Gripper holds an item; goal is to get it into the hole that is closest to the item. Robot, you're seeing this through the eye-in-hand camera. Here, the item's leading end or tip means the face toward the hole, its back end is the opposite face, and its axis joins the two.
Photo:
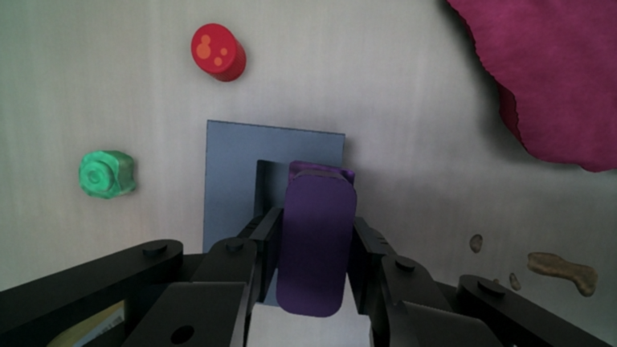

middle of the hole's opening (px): (280, 217)
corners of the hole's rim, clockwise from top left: (257, 159), (313, 165), (301, 272), (249, 265)
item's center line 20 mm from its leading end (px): (314, 234)
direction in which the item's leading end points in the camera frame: [0.04, -0.12, 0.99]
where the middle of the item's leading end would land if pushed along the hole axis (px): (315, 218)
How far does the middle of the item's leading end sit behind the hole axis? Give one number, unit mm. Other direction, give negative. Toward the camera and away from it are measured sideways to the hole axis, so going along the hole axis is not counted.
-6.0
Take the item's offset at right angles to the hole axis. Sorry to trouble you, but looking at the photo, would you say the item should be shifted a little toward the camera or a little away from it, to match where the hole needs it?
away
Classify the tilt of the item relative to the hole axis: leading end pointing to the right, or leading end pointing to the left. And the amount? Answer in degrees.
0.6 degrees left
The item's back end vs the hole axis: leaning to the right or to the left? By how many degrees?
0.6 degrees right
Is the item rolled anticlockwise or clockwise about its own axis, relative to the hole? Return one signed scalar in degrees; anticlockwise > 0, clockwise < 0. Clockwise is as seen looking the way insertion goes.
-0.2
